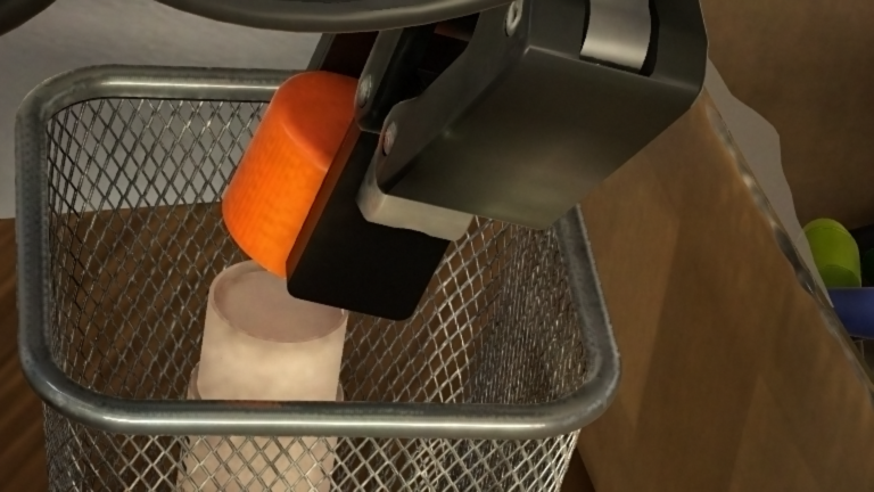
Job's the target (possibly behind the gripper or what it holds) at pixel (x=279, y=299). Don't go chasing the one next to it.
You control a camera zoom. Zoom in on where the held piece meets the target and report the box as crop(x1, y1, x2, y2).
crop(100, 100, 400, 400)
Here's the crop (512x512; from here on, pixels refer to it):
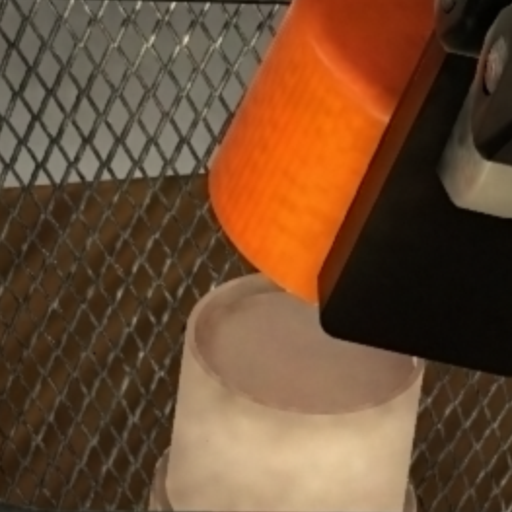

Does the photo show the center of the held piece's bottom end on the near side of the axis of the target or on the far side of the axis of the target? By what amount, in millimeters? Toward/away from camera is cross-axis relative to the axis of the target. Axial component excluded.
1.3 mm to the near side

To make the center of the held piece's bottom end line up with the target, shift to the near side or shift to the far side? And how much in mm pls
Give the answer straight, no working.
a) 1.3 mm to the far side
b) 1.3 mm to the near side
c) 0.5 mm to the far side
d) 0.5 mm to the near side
a

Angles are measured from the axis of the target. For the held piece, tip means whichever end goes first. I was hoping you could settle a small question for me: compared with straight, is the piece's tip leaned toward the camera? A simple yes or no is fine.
No

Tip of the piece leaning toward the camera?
No

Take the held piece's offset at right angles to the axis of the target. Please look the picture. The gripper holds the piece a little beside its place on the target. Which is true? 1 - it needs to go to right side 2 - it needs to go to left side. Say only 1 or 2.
2

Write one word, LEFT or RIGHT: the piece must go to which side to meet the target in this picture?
LEFT

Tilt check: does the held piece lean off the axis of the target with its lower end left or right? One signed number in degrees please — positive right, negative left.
-15

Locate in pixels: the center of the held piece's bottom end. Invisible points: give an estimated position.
(341, 222)

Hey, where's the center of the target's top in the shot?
(306, 340)

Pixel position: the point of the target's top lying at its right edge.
(426, 356)

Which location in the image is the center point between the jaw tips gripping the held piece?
(407, 219)

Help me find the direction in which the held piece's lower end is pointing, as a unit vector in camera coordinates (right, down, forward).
[-0.39, 0.71, 0.59]

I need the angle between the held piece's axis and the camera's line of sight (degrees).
53

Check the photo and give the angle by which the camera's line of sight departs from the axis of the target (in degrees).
54

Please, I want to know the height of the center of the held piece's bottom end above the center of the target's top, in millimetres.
15.6

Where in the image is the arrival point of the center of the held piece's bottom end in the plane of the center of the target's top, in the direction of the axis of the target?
(323, 350)

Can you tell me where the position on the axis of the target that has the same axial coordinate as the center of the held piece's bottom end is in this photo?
(322, 212)
